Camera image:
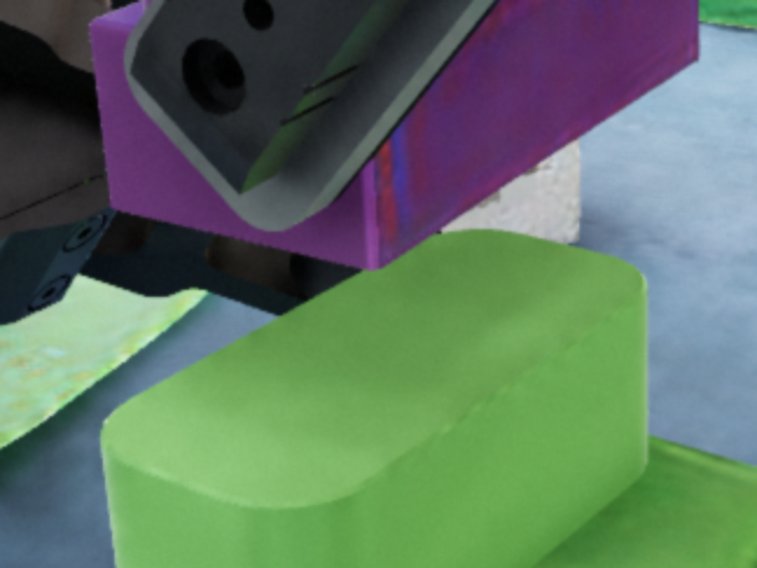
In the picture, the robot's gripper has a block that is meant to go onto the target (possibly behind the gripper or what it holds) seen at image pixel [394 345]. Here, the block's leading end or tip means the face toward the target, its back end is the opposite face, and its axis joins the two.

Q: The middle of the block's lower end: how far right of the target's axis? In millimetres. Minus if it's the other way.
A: 4.6
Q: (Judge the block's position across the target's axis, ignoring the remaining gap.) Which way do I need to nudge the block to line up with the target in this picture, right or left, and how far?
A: Left, 4.6 mm
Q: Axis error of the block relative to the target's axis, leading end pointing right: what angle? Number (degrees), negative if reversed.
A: 0.3
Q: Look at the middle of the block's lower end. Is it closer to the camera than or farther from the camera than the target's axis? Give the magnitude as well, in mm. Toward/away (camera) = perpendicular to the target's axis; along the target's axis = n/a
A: 20.5 mm farther
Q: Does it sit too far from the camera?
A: Yes.
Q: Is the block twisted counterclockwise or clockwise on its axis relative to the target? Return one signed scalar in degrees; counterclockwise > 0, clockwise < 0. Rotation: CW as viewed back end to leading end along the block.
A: 3.6
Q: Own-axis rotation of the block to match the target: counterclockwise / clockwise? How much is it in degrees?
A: 3.6° clockwise
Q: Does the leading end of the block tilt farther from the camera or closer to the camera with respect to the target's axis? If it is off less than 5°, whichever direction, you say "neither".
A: neither
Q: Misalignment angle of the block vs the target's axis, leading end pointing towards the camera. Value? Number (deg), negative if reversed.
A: -0.6
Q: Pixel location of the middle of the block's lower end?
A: [428, 133]
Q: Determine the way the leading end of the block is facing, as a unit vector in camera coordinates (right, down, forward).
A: [0.03, 0.92, 0.40]
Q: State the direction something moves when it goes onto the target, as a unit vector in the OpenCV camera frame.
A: [0.02, 0.92, 0.39]
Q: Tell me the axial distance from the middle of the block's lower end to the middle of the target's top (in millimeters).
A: 14.4
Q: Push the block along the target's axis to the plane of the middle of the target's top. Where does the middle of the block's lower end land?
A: [434, 259]
